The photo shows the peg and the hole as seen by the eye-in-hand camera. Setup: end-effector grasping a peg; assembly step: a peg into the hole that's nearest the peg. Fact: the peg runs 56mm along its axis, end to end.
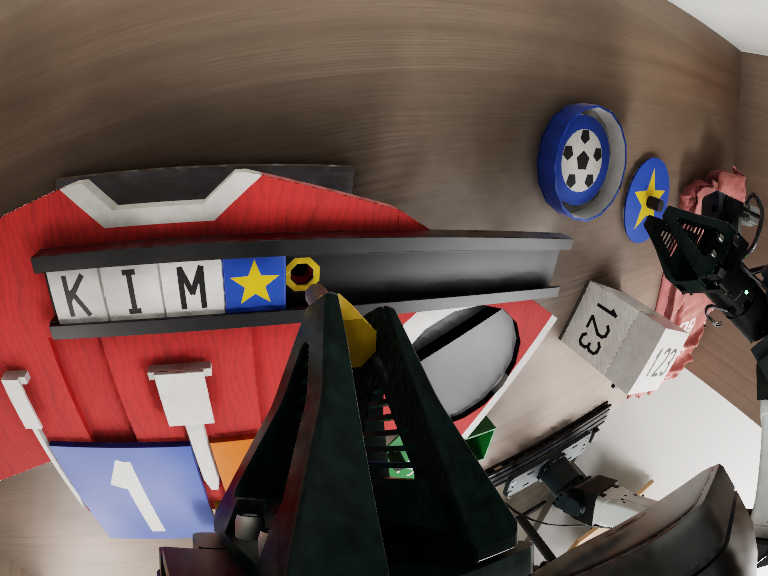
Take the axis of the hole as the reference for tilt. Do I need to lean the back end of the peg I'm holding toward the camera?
No.
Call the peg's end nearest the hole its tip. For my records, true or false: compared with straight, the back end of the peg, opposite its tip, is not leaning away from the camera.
True
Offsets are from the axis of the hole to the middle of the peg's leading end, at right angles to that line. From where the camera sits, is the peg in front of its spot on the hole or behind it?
in front
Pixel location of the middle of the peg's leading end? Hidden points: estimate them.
(314, 292)
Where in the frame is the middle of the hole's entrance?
(302, 274)
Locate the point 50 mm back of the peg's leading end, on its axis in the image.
(345, 336)
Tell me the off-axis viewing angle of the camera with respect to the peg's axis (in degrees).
20 deg
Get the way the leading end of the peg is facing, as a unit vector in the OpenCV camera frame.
[-0.36, -0.27, 0.89]
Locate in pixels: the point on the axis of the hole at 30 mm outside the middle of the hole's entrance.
(314, 302)
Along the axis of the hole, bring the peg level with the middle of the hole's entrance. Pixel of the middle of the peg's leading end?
(303, 267)
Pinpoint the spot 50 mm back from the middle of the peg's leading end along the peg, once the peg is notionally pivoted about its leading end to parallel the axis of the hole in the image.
(347, 361)
